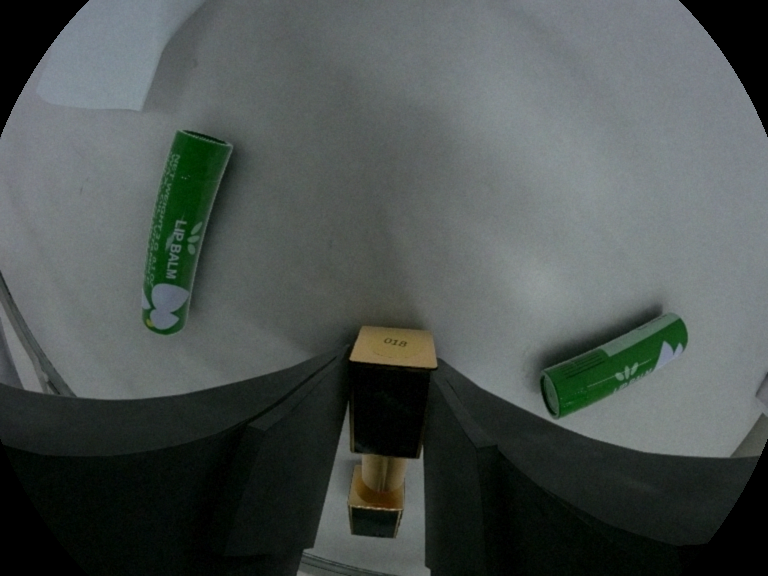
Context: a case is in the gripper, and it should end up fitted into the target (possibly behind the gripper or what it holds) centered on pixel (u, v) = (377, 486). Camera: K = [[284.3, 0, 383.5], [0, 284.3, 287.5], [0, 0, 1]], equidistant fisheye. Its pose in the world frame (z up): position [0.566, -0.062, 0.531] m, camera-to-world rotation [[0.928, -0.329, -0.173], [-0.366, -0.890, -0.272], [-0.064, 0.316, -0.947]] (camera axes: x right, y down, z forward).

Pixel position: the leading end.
[382, 482]
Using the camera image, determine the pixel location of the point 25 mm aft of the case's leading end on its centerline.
[386, 445]
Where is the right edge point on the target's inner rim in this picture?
[400, 487]
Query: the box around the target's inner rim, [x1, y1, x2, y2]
[355, 469, 399, 504]
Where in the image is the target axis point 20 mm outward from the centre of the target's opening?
[379, 460]
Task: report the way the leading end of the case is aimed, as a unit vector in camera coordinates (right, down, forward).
[-0.06, 0.96, 0.28]
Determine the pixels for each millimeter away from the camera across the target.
1.8
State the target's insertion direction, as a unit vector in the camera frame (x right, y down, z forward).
[-0.05, 0.95, 0.32]
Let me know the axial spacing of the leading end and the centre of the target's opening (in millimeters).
4.5
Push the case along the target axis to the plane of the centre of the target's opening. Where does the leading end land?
[382, 487]
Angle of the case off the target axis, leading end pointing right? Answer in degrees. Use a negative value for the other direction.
0
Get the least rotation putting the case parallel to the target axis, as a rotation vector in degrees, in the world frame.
[2, -1, 0]
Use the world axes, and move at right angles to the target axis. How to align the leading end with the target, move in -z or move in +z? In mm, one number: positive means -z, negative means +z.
0.4
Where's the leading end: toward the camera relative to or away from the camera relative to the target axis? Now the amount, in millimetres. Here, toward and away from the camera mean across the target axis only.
0.4 mm toward
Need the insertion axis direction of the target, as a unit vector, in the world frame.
[-0.41, -0.91, 0.00]
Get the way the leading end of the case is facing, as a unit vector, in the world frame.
[-0.42, -0.91, 0.04]
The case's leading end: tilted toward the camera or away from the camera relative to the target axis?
toward
